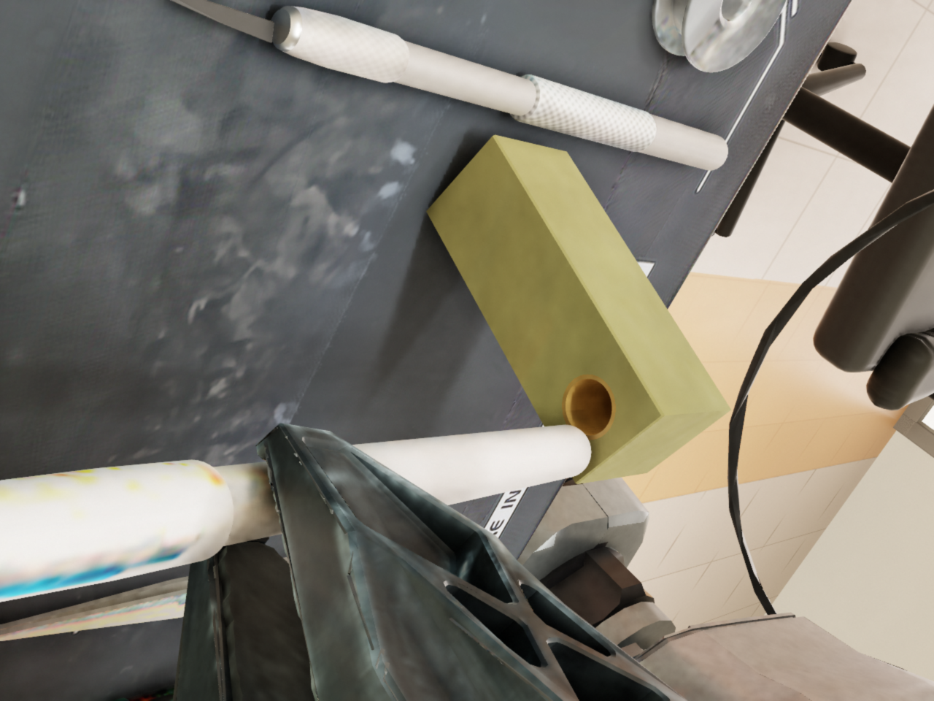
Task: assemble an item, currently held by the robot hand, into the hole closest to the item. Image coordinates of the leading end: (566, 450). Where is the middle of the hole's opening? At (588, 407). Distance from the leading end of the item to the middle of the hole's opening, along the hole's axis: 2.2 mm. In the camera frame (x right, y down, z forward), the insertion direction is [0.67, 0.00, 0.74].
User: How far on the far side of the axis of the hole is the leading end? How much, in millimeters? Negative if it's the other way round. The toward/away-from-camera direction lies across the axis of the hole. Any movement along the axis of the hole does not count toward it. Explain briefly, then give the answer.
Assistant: Leading end at (566, 450), hole at (588, 407)
Gap along the axis ≈ 2.2 mm
Pushed straight in, it lands at (575, 449)
Its miss has a component of 17.5 px farther from the camera
Scale that way ≈ 5.05 px/mm
Offset = 17.5 / 5.05 = 3.5 mm
Answer: 3.5
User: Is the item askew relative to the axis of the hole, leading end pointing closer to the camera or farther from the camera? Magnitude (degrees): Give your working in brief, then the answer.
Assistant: If it were straight, the item would be seen about 37° from end-on
It's seen about 21° from end-on
Its back end leans 37 - 21 = 16° closer to the camera, so its leading end points farther from the camera
Answer: farther, 16°
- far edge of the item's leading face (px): (542, 453)
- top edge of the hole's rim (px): (585, 378)
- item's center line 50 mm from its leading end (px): (417, 474)
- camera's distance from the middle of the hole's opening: 16.8 cm
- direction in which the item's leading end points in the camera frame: [0.43, 0.03, 0.90]
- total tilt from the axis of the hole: 17°
